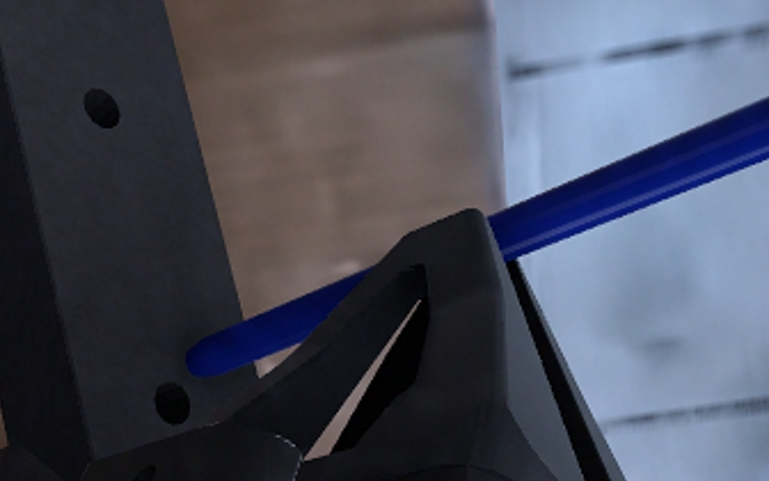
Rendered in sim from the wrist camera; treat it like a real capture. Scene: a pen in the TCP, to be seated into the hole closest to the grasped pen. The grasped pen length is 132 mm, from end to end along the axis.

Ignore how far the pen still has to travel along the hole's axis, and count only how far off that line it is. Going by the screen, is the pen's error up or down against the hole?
The error is up on the screen.
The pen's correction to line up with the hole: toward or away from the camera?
Toward
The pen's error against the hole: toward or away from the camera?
Away
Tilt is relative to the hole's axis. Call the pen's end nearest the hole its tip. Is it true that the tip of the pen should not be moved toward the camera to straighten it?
Yes
